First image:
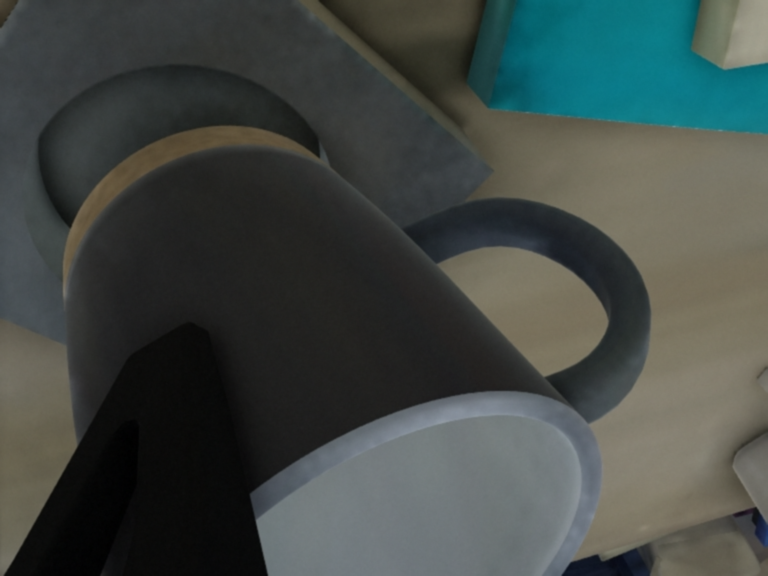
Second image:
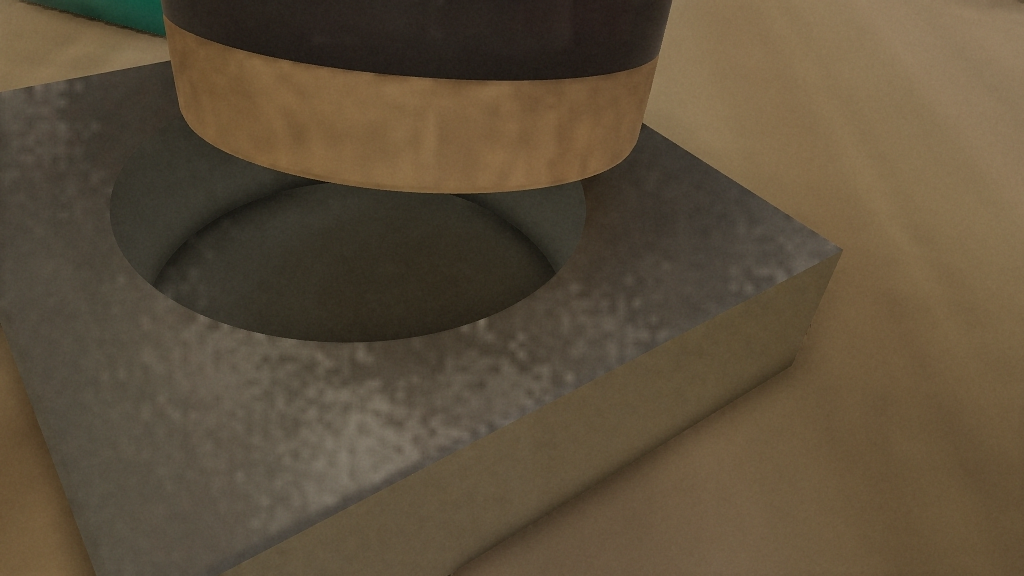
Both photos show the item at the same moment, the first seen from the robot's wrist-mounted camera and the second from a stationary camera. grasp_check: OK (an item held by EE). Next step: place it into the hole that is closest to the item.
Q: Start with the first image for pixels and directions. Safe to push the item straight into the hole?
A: No. Swing the item's tail end 11° to the left and 3° further from the camera, pivoting on its leading end. Shift the item 7.0 mm to the left and 7.8 mm nearer to the camera. Then push it straight in.
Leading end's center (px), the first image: [217, 260]
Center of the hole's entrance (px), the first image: [187, 212]
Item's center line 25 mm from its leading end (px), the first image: [243, 314]
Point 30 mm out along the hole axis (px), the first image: [189, 279]
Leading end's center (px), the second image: [416, 111]
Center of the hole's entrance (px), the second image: [358, 181]
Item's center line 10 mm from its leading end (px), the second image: [418, 51]
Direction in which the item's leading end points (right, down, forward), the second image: [-0.09, 0.88, 0.47]
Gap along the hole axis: 11.6 mm
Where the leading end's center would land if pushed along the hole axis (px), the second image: [415, 171]
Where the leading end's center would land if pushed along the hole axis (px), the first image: [215, 236]
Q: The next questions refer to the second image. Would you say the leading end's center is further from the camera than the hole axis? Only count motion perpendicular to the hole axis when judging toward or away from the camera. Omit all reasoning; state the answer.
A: Yes
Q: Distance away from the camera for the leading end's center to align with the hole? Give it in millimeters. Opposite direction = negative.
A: -3.3
